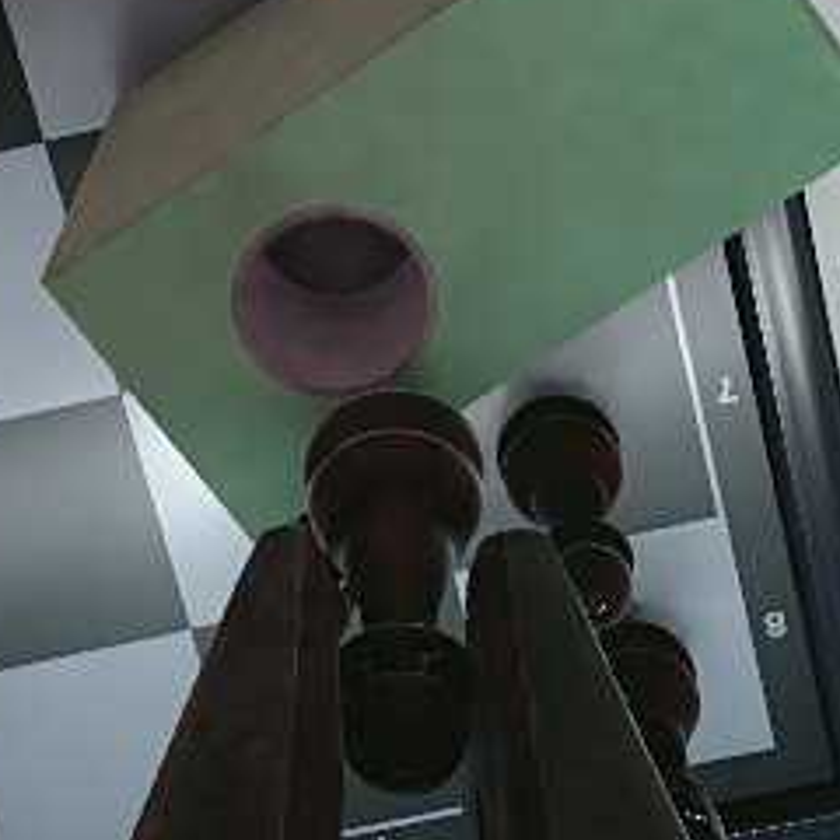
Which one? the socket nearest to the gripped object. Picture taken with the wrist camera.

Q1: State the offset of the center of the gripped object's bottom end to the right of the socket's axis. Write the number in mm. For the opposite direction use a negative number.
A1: +3.8

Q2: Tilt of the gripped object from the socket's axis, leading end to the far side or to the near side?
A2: Near side

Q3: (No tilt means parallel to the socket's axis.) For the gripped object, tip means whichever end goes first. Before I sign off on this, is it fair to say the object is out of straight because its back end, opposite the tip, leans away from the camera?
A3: Yes

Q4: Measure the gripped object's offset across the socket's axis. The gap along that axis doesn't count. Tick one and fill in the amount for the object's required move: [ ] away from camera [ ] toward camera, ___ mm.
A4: Toward camera, 8.3 mm
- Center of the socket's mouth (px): [334, 302]
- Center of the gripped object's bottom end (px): [393, 455]
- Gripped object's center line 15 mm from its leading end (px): [401, 651]
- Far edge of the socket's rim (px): [337, 388]
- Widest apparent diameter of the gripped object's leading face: 179 px
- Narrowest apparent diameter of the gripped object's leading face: 135 px
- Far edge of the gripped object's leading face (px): [394, 521]
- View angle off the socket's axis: 28°
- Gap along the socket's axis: 5.6 mm
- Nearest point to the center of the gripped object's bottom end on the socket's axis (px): [334, 343]
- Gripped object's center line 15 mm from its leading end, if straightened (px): [401, 607]
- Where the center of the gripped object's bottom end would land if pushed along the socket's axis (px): [391, 409]
